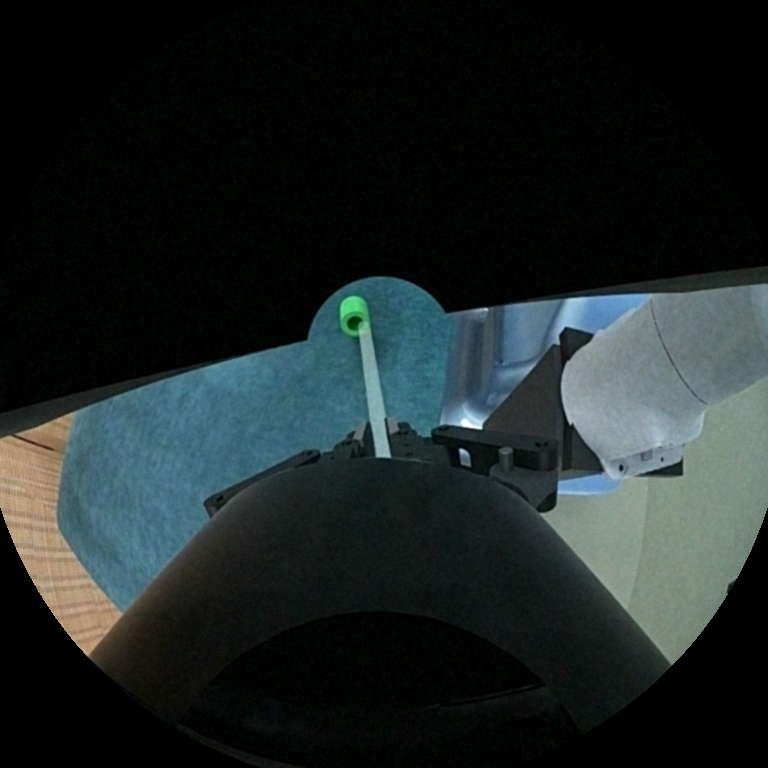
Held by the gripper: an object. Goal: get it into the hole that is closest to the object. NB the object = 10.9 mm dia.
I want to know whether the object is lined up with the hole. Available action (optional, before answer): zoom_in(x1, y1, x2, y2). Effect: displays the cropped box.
zoom_in(310, 270, 410, 370)
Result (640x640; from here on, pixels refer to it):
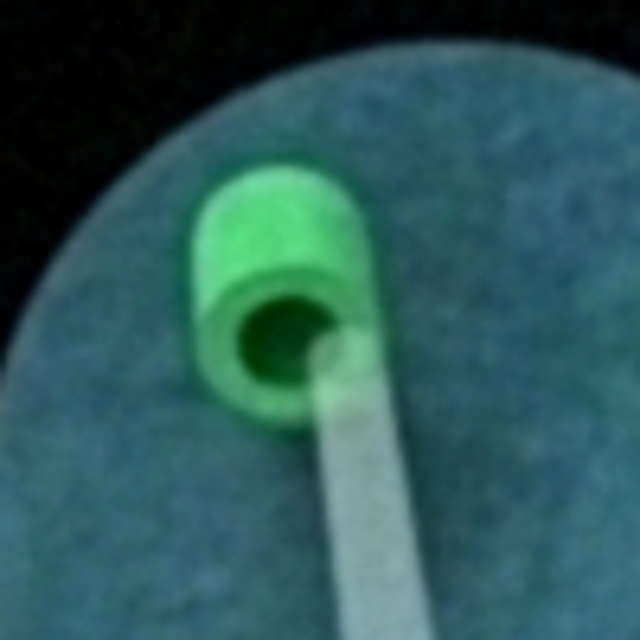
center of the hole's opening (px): [289, 342]
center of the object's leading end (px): [346, 358]
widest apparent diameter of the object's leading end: 74 px
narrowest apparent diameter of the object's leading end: 60 px
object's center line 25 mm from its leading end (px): [360, 457]
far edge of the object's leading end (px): [349, 388]
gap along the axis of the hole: 2 mm
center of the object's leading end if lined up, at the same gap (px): [290, 348]
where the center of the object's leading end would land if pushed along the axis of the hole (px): [345, 353]

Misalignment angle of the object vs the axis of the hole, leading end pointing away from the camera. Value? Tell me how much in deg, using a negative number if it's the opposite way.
0

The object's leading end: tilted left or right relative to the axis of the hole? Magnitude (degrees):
0°

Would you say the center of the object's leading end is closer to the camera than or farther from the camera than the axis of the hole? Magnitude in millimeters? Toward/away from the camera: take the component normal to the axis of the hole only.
3 mm farther
